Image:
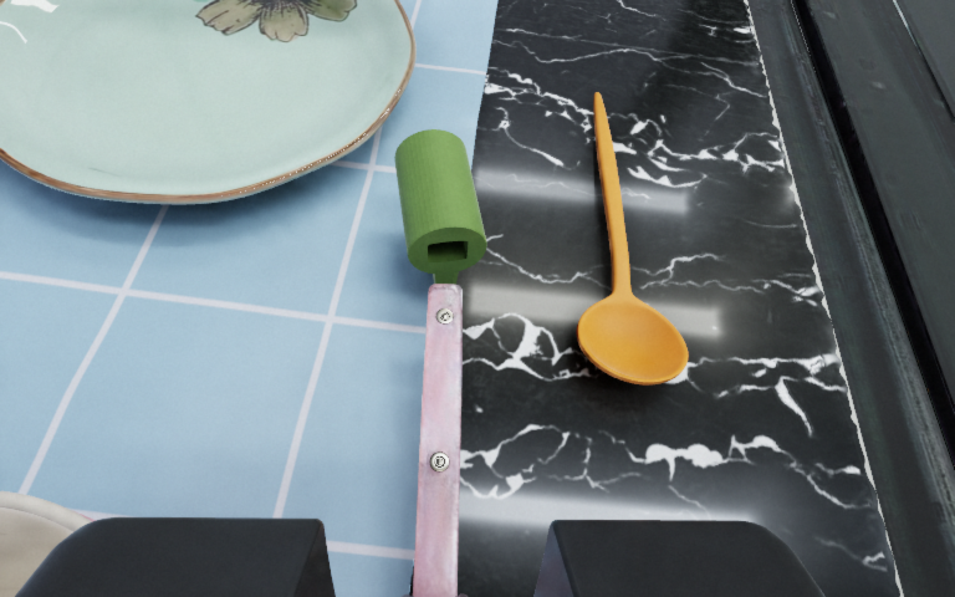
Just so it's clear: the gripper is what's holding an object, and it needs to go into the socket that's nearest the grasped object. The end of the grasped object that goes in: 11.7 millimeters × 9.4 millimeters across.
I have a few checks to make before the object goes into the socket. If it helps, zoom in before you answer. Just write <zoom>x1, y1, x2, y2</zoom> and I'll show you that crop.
<zoom>300, 200, 510, 410</zoom>
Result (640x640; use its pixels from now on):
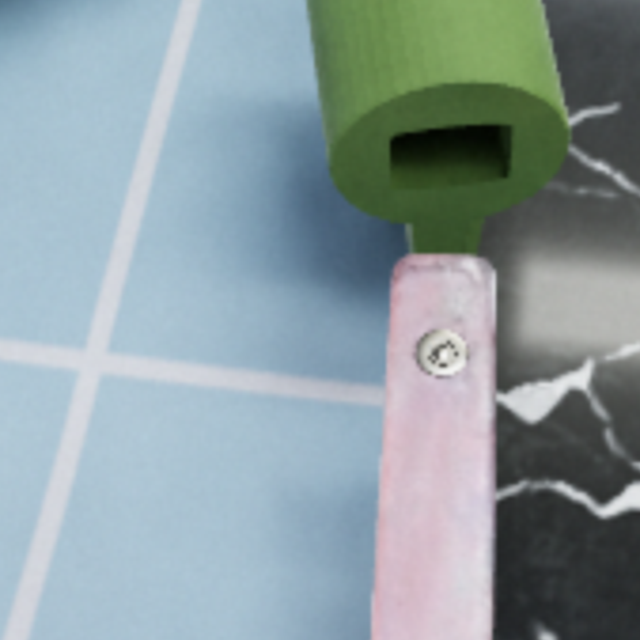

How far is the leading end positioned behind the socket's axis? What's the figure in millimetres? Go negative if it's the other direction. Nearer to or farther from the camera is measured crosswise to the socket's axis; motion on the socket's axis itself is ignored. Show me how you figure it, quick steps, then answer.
Leading end at (444, 269), socket at (450, 157)
Gap along the axis ≈ 15.1 mm
Pushed straight in, it lands at (426, 159)
Its miss has a component of 2.6 px toward the viewer
Scale that way ≈ 5.08 px/mm
Offset = 2.6 / 5.08 = 0.5 mm
Final answer: -0.5

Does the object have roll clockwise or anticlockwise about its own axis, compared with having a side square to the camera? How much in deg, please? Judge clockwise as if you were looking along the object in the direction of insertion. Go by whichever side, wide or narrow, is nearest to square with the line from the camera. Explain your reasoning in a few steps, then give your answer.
Across its leading end, its midline runs from (395, 268) to (493, 271)
Square to the camera, that would run from (395, 268) to (493, 271)
So it's rolled about 0°
Final answer: 0°

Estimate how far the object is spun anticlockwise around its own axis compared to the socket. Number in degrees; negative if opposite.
1

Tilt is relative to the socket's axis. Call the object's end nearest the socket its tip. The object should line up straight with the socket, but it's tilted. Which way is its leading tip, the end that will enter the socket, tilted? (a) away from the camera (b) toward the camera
b

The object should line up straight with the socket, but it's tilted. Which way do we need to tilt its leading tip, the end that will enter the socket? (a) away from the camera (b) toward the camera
a

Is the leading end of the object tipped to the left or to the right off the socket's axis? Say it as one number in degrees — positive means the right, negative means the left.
10

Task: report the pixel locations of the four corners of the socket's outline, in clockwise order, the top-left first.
(389, 132), (514, 120), (509, 180), (389, 193)

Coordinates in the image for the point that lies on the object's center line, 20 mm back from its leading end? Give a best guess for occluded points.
(439, 437)

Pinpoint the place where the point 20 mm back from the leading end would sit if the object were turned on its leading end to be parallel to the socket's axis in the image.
(471, 431)
